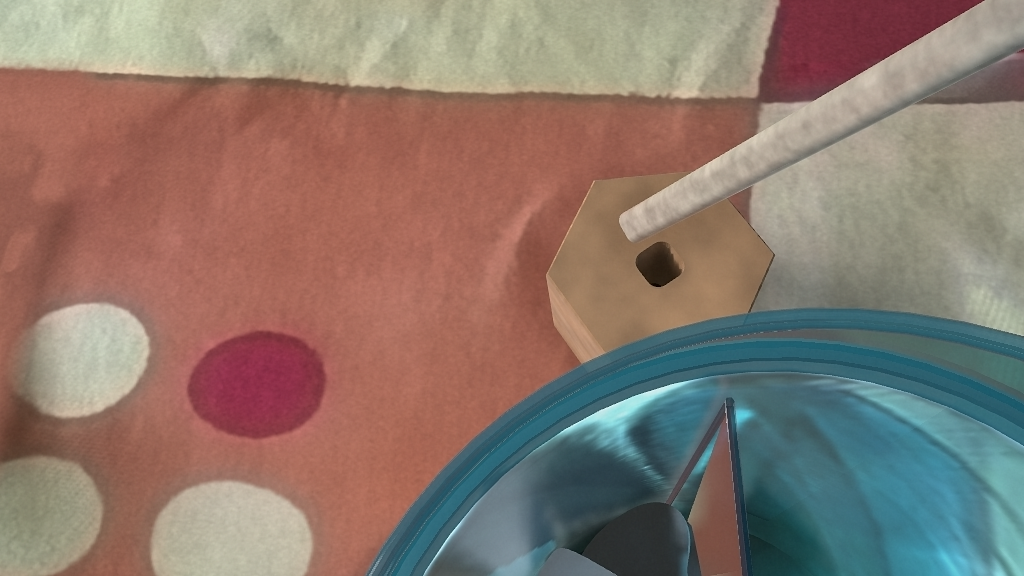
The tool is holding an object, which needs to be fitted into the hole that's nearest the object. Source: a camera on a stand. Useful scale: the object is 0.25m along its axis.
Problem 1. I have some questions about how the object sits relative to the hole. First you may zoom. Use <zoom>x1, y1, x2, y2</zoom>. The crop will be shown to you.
<zoom>560, 180, 720, 340</zoom>
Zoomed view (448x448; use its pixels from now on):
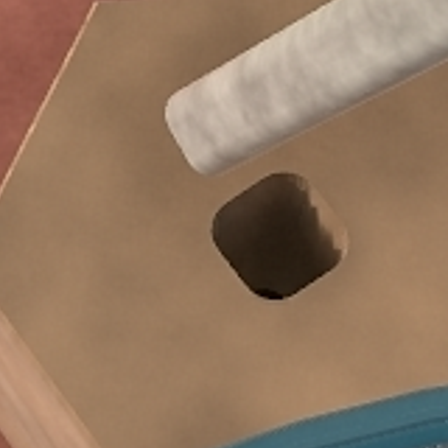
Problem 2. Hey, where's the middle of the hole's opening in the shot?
(279, 235)
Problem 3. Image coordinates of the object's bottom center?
(209, 127)
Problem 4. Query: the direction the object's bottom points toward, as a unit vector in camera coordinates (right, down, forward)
[-0.34, 0.19, 0.92]
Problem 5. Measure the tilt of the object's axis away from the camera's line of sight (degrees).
31°
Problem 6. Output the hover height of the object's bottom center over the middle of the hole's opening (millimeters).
21.4 mm
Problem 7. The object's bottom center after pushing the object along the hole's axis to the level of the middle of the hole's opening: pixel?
(199, 227)
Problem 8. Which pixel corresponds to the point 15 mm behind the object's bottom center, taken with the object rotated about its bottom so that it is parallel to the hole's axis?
(217, 43)
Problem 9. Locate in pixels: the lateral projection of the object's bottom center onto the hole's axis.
(298, 136)
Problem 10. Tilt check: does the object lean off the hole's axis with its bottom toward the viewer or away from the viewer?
Away
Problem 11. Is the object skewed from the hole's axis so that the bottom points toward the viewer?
No
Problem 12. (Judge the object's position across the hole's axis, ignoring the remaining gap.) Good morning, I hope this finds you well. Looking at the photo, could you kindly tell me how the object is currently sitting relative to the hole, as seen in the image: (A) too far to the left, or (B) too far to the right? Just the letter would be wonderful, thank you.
A
